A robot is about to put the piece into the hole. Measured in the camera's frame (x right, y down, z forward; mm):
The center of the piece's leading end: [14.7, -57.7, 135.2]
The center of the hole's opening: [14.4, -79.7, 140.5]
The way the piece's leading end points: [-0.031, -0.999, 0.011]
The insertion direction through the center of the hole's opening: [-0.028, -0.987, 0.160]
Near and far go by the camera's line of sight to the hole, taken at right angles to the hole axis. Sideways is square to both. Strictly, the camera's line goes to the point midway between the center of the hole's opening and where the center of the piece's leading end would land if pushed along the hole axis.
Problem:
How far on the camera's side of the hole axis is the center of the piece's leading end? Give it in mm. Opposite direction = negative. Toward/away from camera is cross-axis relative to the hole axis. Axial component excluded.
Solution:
1.7
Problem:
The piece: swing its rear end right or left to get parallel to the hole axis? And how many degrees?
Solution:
right, 1 degree
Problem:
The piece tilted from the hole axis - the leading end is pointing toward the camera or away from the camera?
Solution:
toward
